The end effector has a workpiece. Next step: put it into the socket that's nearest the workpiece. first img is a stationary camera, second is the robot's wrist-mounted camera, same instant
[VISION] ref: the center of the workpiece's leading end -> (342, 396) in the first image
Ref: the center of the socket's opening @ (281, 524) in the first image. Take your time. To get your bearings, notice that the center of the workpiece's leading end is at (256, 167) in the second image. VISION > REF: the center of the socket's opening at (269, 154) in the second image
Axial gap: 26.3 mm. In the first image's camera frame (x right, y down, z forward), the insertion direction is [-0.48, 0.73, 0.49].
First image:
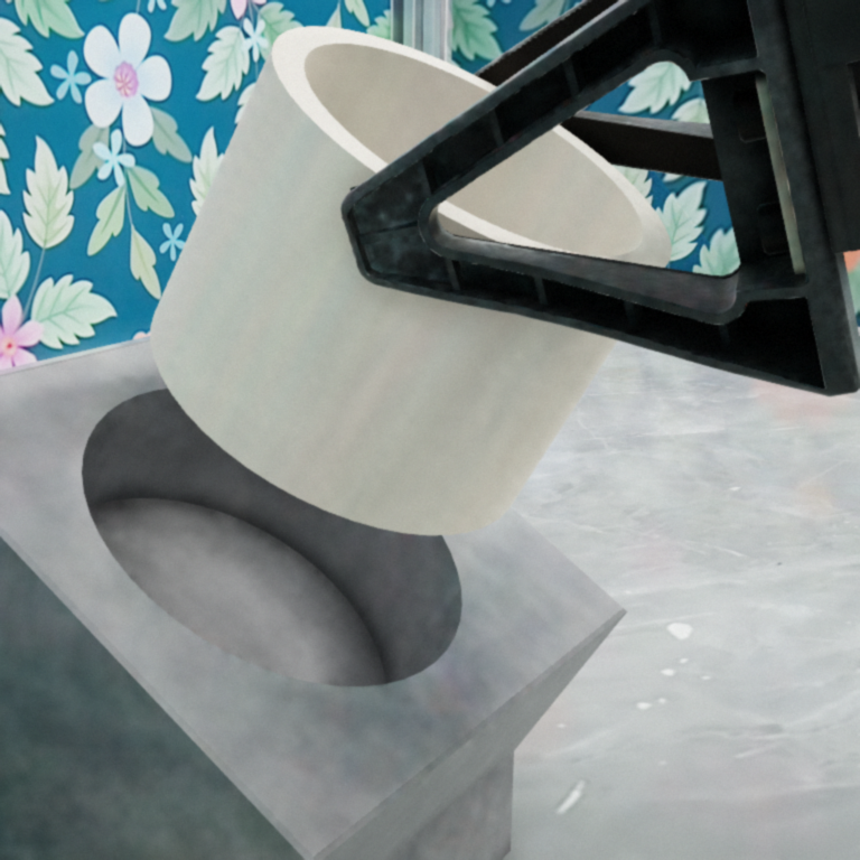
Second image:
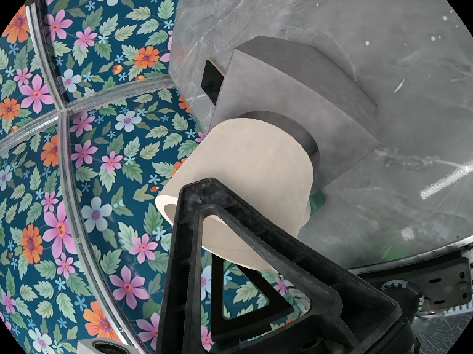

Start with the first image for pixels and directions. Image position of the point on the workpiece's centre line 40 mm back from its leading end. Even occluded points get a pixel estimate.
(432, 229)
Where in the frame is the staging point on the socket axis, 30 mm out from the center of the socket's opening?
(348, 414)
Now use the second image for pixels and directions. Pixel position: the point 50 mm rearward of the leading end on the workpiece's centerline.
(223, 229)
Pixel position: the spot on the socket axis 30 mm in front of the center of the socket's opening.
(257, 182)
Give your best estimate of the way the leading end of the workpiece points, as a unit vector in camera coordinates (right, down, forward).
[0.43, -0.72, 0.55]
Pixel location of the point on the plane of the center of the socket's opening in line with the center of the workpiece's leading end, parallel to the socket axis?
(267, 143)
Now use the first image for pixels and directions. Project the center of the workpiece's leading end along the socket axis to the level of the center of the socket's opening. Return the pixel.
(286, 490)
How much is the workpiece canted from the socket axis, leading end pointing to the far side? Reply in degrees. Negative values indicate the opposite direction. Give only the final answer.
-1
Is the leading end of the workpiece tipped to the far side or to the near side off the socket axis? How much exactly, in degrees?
Near side, 1 degree
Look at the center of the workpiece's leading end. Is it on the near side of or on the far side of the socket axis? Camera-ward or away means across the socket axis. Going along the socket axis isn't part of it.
Far side
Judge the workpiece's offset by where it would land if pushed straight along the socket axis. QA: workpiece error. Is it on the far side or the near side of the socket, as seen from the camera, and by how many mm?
Far side, 11 mm
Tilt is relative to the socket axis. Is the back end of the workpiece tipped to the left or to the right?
left
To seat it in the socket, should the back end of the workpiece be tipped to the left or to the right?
right
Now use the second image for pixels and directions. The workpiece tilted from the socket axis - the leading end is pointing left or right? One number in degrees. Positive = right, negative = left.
2
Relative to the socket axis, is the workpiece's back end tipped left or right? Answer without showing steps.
Left
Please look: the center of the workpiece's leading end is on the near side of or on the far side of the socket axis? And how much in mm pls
Near side, 10 mm
